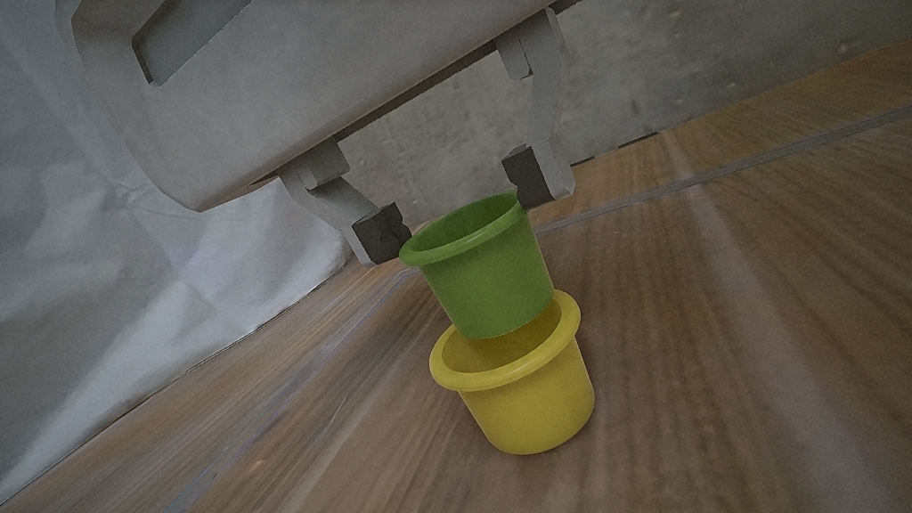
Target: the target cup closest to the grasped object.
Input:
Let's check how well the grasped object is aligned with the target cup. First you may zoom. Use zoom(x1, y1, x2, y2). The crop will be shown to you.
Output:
zoom(310, 180, 600, 470)
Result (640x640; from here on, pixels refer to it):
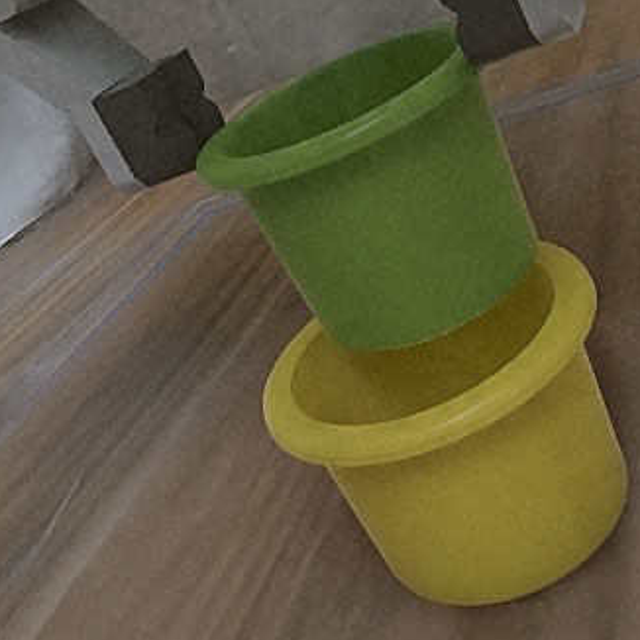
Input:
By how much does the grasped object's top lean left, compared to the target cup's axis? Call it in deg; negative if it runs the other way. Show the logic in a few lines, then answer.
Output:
Bottom at (427, 279)
30 mm back along its center line: (353, 125)
If it were straight, that would be at (354, 123)
The difference has a component of 1.4 px left
At about 6.25 px/mm, that's 1.4 / 6.25 = 0.2 mm
Its top leans asin(0.2 / 30) = 0° that way
Final answer: 0
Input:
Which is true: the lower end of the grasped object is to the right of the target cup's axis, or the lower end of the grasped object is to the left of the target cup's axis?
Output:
right
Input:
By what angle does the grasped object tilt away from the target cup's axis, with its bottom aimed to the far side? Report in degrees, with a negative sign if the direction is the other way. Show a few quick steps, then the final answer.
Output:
If it were straight, the grasped object would be seen about 66° from end-on
It's seen about 64° from end-on
Its top leans 66 - 64 = 2° to the near side, so its bottom points to the far side
Final answer: 2
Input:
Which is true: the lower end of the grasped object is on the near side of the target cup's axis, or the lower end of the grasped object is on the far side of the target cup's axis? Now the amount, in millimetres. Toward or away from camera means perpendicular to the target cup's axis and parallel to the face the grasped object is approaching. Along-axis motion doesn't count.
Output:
far side, 12.1 mm
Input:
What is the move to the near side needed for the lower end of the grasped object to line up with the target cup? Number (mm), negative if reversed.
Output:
12.1
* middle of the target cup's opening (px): (416, 328)
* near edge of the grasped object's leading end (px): (454, 331)
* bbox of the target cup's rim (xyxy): [289, 250, 554, 422]
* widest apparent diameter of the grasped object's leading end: 232 px
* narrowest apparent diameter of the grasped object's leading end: 103 px
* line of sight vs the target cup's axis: 63°
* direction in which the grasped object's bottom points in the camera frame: [0.43, 0.86, 0.29]
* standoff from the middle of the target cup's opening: 1.2 mm
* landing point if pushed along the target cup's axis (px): (430, 285)
